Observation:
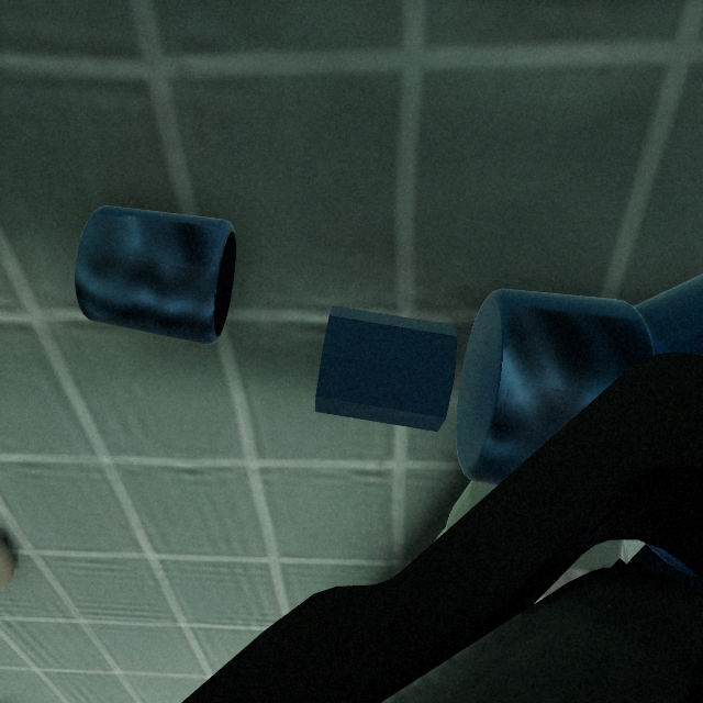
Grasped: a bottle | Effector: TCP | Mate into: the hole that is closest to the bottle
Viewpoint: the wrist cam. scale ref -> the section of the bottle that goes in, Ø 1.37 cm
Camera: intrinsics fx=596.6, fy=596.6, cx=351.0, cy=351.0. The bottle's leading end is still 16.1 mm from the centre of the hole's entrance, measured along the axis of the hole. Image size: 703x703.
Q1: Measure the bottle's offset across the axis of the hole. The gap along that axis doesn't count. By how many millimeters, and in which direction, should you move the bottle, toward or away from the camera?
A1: 10.7 mm away from the camera

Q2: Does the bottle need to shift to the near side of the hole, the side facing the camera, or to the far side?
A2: far

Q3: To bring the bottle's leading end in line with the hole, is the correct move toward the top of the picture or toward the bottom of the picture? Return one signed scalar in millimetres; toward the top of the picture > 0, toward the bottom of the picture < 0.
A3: 8.2

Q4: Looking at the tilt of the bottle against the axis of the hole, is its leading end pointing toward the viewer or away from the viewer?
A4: Away

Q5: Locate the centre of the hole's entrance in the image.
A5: (225, 284)

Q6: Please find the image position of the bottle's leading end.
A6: (323, 358)

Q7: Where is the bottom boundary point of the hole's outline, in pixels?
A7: (217, 337)

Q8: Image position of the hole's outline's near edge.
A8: (217, 280)

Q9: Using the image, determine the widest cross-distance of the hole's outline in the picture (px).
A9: 106

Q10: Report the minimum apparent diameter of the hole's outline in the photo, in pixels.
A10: 16

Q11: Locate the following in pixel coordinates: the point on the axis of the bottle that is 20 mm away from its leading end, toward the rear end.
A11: (468, 381)

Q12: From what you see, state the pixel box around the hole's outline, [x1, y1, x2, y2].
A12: [213, 231, 235, 336]

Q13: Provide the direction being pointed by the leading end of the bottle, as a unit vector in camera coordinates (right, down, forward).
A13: [-0.99, -0.16, 0.00]

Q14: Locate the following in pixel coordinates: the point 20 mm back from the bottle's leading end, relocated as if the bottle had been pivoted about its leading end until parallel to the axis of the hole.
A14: (465, 380)

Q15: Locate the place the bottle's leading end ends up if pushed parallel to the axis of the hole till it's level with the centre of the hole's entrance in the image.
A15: (205, 339)
